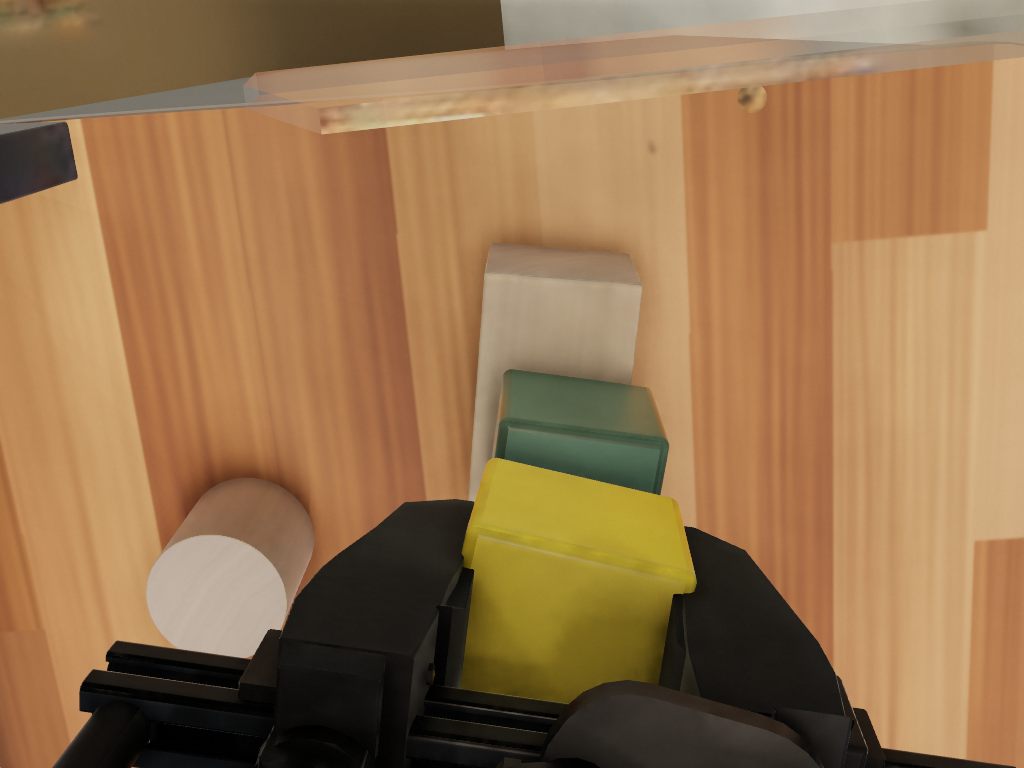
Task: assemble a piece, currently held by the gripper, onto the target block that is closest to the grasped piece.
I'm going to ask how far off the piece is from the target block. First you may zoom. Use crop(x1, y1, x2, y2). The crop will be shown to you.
crop(350, 270, 820, 740)
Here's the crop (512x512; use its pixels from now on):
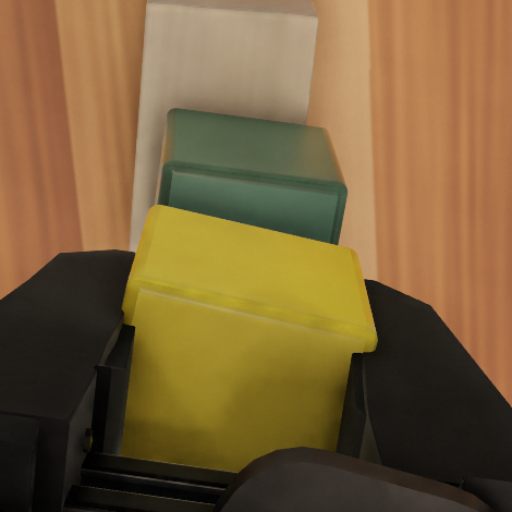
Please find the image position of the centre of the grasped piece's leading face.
[232, 319]
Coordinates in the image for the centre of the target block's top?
[243, 262]
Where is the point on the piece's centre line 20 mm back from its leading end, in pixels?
[228, 379]
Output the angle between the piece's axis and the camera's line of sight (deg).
21
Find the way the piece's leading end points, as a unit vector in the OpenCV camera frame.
[0.06, -0.22, 0.97]
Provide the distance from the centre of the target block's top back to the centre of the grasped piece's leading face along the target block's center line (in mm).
19.7
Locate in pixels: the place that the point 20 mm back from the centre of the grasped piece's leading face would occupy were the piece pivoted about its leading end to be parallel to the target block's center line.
[236, 392]
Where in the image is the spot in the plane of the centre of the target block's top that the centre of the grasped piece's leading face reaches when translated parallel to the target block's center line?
[228, 261]
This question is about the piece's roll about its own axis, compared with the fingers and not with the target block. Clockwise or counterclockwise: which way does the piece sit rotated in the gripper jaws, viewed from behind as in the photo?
Clockwise
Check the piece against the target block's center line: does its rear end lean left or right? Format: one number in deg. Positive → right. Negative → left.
-2
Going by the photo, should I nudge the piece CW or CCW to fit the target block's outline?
Nudge it 5° CCW.
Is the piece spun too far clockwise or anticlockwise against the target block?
clockwise
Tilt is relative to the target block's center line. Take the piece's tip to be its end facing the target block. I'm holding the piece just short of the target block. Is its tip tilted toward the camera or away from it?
Away from the camera.
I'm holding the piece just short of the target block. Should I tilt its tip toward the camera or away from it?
Toward the camera.
